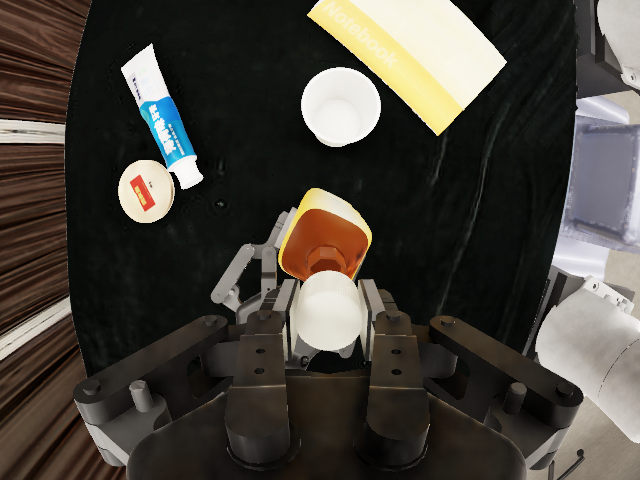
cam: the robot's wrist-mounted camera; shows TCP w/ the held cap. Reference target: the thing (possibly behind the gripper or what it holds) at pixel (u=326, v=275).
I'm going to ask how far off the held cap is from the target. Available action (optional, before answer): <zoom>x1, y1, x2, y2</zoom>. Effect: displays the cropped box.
<zoom>250, 240, 360, 350</zoom>
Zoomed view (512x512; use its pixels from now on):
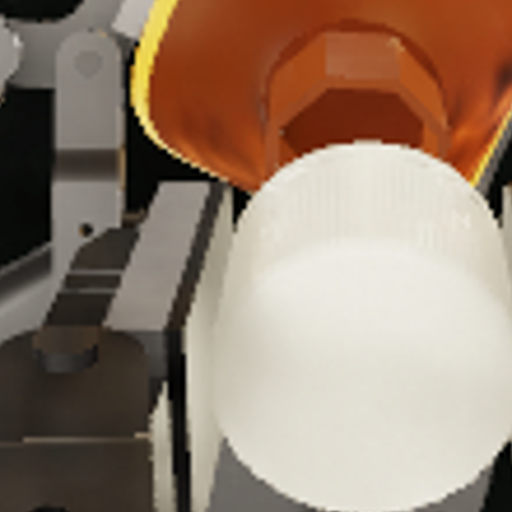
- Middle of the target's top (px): (356, 165)
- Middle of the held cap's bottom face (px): (367, 272)
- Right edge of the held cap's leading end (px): (505, 264)
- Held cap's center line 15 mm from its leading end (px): (367, 336)
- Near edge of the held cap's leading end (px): (359, 142)
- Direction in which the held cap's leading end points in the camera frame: [0.02, -0.24, 0.97]
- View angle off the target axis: 19°
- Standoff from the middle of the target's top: 25.3 mm
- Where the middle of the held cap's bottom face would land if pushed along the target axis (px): (361, 190)

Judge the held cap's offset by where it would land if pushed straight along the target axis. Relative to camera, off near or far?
Far

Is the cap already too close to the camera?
No

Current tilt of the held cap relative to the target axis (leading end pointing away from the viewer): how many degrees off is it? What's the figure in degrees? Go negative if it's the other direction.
-1
